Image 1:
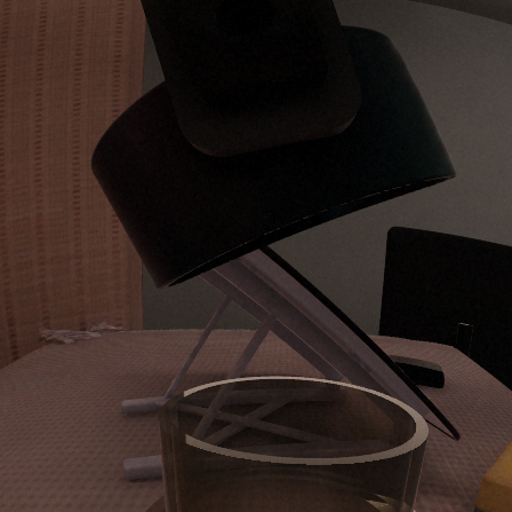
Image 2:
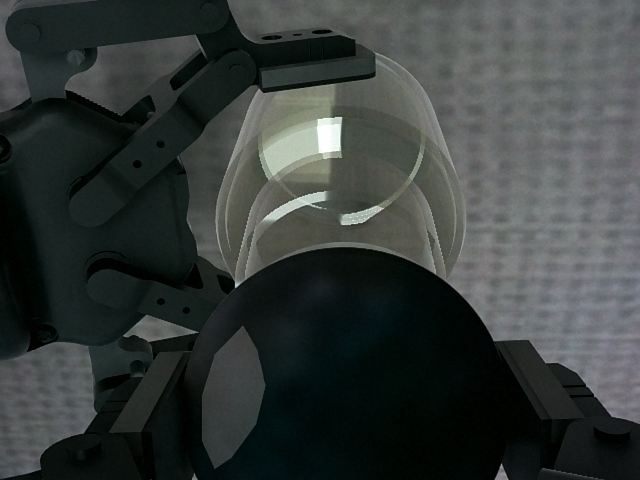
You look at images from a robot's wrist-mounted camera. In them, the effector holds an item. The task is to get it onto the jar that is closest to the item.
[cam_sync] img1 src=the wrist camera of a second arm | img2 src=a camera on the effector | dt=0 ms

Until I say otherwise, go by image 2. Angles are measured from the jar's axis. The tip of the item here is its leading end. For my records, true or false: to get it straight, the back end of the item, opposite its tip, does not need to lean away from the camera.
False
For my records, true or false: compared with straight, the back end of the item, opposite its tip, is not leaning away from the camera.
True
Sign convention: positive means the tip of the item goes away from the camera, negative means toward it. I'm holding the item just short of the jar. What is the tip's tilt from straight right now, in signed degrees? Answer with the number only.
26
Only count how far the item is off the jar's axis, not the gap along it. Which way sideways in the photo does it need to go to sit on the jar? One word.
left
